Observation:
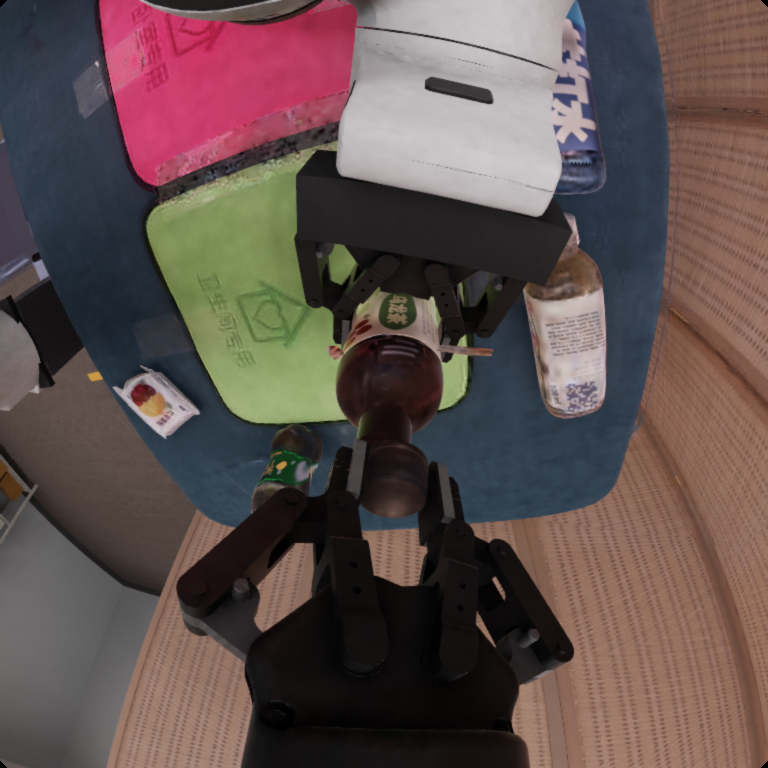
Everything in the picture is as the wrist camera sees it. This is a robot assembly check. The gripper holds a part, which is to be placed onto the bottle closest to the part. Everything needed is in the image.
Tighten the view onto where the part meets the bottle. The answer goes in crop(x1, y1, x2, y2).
crop(330, 370, 490, 530)
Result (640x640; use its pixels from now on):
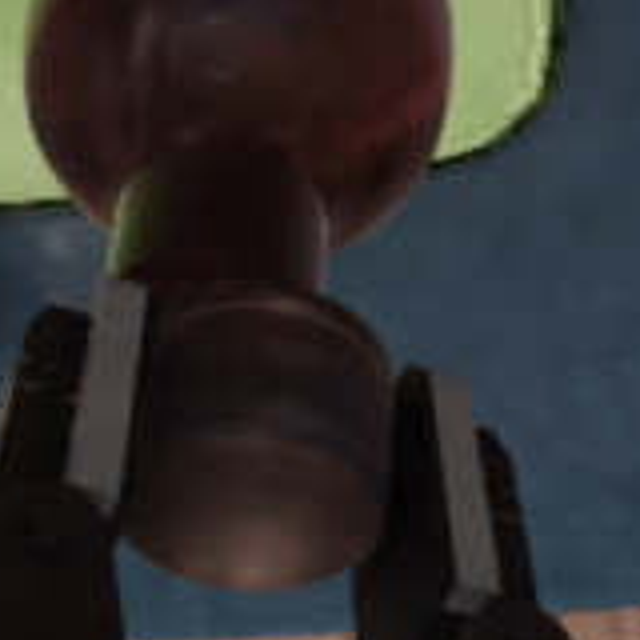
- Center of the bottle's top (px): (210, 331)
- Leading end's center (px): (259, 371)
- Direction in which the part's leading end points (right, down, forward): [0.09, -0.60, 0.80]
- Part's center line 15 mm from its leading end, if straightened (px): (252, 468)
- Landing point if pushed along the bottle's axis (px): (261, 348)

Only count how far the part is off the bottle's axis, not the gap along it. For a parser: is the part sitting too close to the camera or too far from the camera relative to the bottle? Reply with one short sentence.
It is too far from the camera.

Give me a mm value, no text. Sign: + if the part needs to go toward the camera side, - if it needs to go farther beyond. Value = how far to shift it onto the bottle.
2

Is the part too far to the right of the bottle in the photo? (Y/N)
Y

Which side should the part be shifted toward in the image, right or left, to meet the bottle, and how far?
Left, 6 mm
